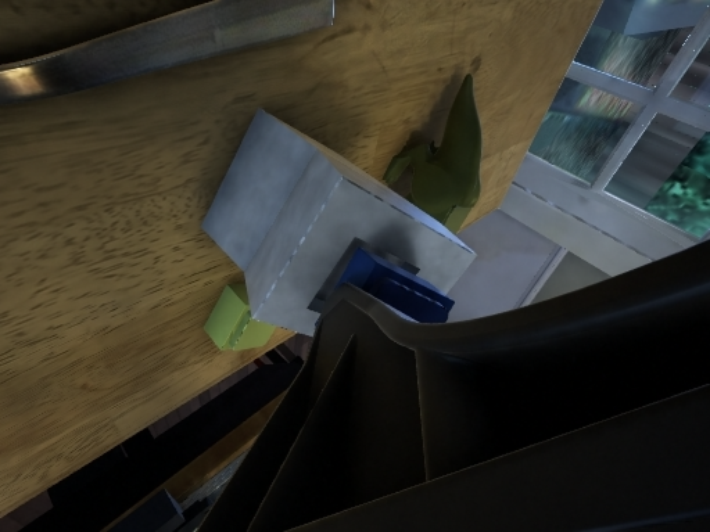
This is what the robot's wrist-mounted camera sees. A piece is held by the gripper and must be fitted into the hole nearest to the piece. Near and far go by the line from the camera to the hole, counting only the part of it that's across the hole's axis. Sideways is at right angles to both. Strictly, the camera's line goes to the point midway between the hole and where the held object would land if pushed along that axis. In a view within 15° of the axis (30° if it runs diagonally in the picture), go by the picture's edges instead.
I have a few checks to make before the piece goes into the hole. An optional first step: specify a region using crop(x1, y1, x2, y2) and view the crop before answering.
crop(280, 240, 490, 450)
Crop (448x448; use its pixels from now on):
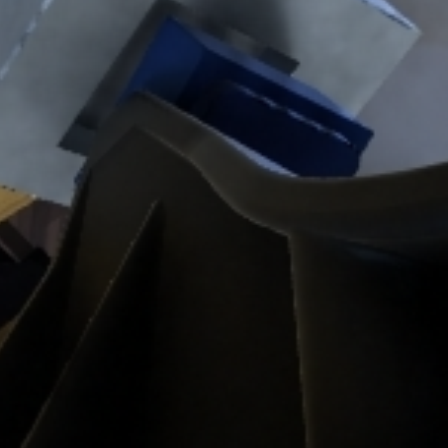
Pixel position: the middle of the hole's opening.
x=181, y=103
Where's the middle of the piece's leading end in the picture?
x=199, y=135
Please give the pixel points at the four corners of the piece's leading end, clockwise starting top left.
x=166, y=13, x=319, y=91, x=228, y=243, x=72, y=182
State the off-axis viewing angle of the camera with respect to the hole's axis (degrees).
40
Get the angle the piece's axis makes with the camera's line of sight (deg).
30
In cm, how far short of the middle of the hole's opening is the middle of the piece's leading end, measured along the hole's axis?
0.88 cm
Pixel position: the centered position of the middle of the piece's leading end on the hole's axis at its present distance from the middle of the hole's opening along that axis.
x=199, y=132
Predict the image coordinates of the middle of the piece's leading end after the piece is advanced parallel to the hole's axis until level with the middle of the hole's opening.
x=181, y=106
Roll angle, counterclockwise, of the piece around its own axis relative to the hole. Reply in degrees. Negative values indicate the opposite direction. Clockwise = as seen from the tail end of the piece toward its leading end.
0
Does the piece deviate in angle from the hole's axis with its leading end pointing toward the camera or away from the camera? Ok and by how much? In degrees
13 degrees away
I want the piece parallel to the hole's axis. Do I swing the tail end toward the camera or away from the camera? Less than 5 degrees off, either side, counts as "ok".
Away
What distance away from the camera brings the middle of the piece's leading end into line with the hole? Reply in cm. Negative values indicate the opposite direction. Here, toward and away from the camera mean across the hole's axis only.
-0.06
